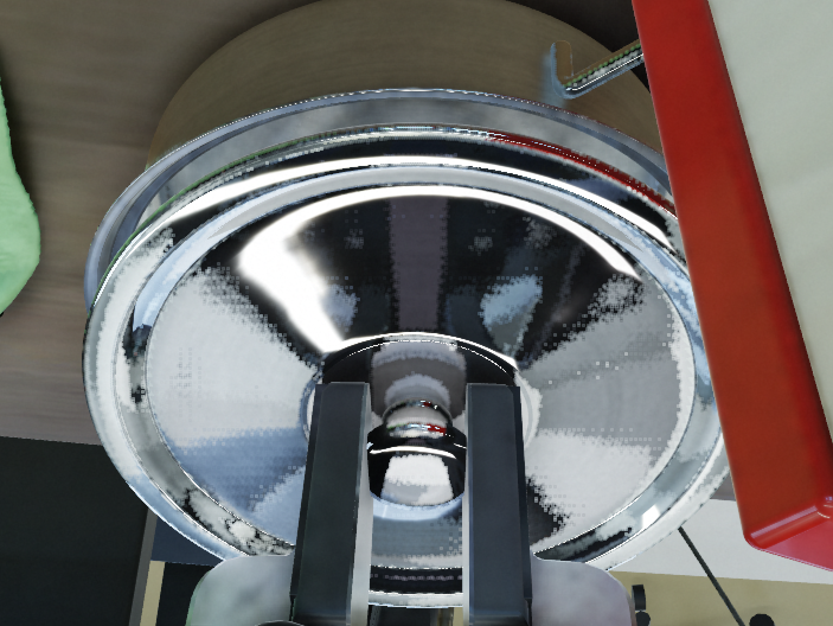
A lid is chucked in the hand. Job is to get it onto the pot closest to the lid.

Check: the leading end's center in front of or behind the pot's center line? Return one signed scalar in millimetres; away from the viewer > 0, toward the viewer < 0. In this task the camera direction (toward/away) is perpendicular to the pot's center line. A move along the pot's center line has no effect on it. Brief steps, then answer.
Leading end at [417, 407], pot at [410, 334]
Gap along the axis ≈ 12.0 mm
Pushed straight on, it lands at [417, 340]
Its miss has a component of 6.4 px away from the viewer
Scale that way ≈ 3.66 px/mm
Offset = 6.4 / 3.66 = 1.7 mm
Final answer: 1.7
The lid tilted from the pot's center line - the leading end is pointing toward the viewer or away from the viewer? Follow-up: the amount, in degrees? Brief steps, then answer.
If it were straight, the lid would be seen about 59° from end-on
It's seen about 46° from end-on
Its tail end leans 59 - 46 = 13° toward the viewer, so its leading end points away from the viewer
Final answer: away, 13 degrees
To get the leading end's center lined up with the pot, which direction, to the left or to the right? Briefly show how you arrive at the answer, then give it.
Leading end at [417, 407], pot at [410, 334]
Gap along the axis ≈ 12.0 mm
Pushed straight on, it lands at [417, 340]
Its miss has a component of 6.1 px to the right
Scale that way ≈ 6.42 px/mm
Offset = 6.1 / 6.42 = 1.0 mm
Final answer: left
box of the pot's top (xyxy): [85, 90, 739, 479]
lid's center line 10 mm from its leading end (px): [416, 458]
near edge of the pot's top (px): [408, 87]
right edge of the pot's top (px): [734, 333]
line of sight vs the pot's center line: 55 degrees
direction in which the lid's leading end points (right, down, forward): [0.04, -0.65, 0.76]
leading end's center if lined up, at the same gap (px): [411, 401]
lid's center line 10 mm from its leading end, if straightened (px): [417, 467]
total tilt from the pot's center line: 13 degrees
